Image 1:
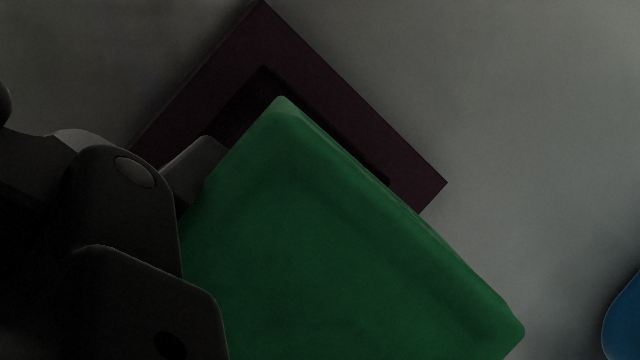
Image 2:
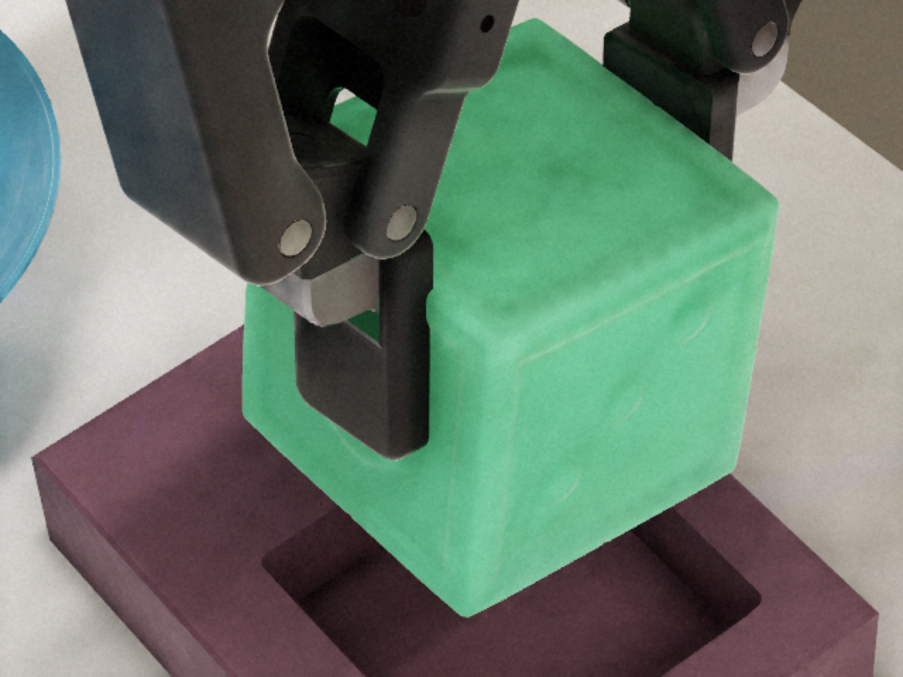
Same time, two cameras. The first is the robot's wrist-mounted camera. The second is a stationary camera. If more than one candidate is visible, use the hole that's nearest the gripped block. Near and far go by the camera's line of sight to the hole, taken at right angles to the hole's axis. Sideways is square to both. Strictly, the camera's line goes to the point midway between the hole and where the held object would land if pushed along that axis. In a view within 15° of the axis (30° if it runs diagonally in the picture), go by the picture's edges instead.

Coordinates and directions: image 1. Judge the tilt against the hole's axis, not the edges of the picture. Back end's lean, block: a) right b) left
b

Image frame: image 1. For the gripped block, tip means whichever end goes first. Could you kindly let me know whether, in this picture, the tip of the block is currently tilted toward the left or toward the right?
The tip is tilted toward the right.

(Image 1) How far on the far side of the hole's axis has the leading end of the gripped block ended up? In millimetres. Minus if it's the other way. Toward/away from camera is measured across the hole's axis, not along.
2.1

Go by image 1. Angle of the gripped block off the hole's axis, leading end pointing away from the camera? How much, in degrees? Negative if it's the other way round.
8

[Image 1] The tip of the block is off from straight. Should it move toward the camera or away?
toward

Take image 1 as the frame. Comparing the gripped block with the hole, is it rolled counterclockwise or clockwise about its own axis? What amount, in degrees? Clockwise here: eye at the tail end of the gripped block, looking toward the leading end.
Counterclockwise, 1°

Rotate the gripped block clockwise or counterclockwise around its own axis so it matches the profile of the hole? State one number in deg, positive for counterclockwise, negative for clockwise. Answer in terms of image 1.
-1
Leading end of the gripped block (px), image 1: (290, 244)
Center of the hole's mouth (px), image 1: (270, 194)
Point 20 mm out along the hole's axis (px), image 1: (281, 215)
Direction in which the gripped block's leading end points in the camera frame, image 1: [-0.06, -0.21, 0.98]
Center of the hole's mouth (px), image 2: (510, 579)
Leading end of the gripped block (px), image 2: (487, 445)
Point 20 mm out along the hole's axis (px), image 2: (507, 505)
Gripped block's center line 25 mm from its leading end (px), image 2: (497, 319)
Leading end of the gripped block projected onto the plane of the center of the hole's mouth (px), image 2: (495, 575)
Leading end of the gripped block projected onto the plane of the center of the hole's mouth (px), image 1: (268, 202)

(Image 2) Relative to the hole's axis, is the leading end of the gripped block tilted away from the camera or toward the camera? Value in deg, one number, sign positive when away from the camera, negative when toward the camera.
-10

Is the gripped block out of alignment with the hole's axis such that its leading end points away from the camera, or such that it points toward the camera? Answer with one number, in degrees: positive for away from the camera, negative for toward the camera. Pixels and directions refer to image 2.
-10
